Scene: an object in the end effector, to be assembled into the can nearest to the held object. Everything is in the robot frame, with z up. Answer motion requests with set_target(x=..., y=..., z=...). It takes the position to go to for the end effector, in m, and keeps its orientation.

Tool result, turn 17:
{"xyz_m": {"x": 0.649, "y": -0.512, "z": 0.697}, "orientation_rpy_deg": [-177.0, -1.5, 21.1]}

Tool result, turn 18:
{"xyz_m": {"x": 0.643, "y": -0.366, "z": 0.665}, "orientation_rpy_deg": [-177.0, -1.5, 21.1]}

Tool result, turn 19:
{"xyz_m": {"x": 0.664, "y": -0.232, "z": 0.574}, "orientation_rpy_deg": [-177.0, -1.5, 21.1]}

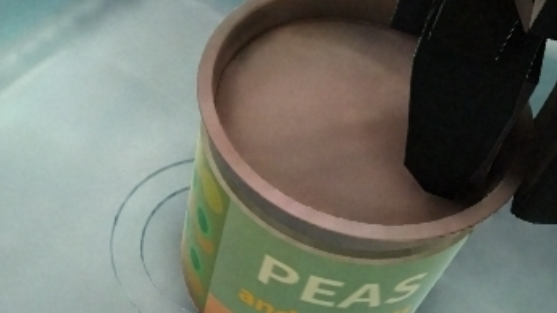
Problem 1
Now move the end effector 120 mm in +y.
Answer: set_target(x=0.664, y=-0.112, z=0.574)
